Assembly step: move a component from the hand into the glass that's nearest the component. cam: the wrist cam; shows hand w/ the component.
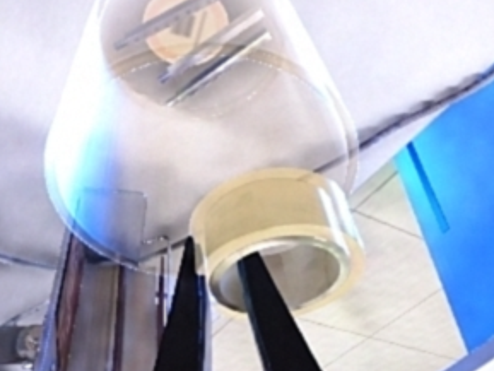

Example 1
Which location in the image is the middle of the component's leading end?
(267, 223)

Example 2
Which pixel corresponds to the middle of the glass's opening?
(206, 185)

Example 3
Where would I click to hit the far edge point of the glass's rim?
(223, 270)

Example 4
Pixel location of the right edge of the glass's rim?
(349, 164)

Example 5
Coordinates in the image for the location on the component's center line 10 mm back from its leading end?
(274, 254)

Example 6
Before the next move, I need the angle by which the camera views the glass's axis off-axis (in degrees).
43.3

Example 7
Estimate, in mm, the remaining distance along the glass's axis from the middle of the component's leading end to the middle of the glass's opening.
6.9 mm

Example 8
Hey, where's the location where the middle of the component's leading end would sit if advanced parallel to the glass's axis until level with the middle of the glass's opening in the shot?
(264, 204)

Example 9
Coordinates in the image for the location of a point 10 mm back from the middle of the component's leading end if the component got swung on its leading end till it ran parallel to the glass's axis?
(273, 253)

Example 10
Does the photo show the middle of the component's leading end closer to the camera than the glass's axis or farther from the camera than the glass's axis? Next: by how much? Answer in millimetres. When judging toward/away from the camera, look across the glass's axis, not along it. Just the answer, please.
10.1 mm farther

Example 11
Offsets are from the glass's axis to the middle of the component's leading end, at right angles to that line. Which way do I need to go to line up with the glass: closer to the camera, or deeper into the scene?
Closer to the camera.
